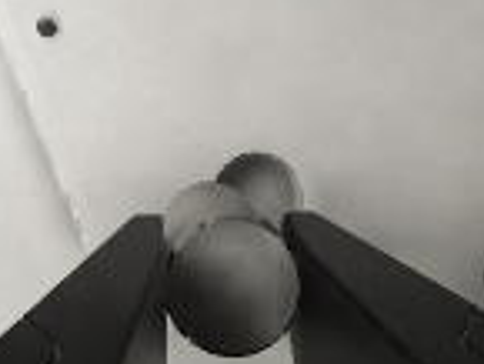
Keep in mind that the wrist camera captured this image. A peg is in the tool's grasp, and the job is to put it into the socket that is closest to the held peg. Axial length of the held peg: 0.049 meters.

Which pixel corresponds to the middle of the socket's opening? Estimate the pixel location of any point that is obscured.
[258, 199]
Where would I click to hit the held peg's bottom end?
[208, 227]
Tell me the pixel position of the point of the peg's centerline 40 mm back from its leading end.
[226, 271]
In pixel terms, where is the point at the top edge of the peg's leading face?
[208, 181]
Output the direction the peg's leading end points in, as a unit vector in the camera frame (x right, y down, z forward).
[-0.01, 0.06, 1.00]
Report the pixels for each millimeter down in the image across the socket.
5.5
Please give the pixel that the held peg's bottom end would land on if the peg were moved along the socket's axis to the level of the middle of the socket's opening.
[202, 224]
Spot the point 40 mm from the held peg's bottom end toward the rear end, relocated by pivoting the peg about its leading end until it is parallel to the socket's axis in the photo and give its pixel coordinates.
[247, 250]
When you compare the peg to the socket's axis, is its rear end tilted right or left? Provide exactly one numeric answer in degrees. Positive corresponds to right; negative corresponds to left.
-4
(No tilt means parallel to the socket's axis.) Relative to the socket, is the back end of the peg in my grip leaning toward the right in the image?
No
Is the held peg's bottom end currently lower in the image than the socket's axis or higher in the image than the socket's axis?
lower
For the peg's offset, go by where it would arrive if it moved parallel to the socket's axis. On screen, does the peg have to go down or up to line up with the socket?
Up
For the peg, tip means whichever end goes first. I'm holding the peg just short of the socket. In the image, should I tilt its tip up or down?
Down
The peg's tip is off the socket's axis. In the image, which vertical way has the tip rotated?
Up
